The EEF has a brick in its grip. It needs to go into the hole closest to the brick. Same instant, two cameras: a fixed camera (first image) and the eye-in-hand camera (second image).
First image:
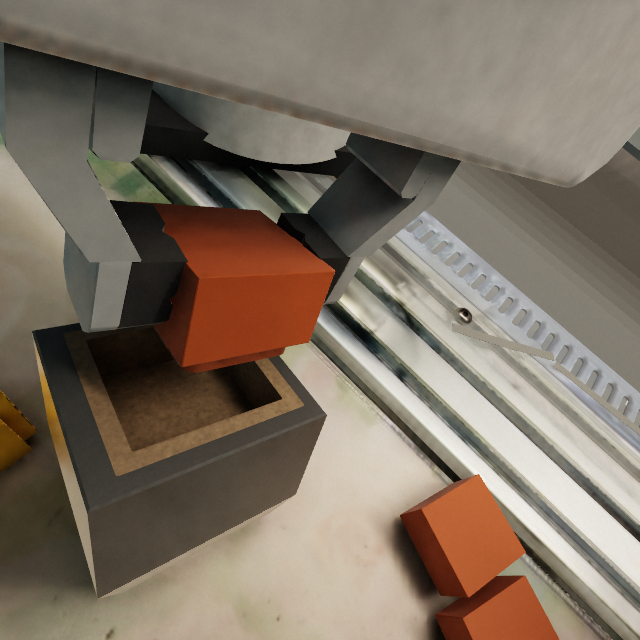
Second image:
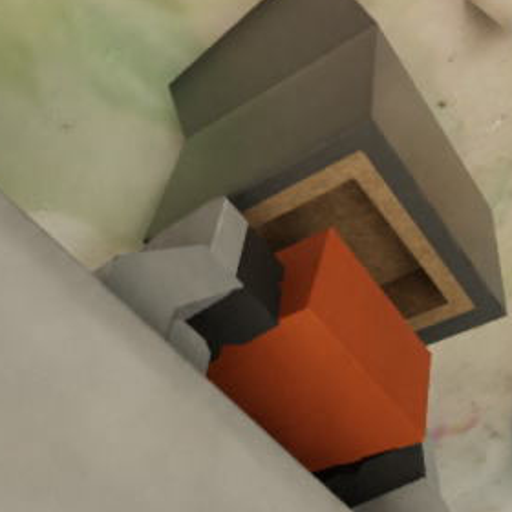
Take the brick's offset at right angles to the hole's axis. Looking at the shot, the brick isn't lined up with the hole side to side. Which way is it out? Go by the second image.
Left
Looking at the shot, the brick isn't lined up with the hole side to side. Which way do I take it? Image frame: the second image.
Right
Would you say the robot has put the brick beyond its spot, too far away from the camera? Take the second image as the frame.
No
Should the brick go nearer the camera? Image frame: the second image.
No
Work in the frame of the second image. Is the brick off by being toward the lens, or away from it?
Toward the lens, 5.6 mm.
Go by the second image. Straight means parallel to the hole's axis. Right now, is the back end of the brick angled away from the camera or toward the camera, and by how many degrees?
Toward the camera, 3 degrees
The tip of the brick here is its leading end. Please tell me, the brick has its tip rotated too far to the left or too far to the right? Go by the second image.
Too far to the right.
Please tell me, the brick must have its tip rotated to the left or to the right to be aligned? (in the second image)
To the left.
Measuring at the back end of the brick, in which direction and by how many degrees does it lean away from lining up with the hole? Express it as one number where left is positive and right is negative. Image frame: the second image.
+6°
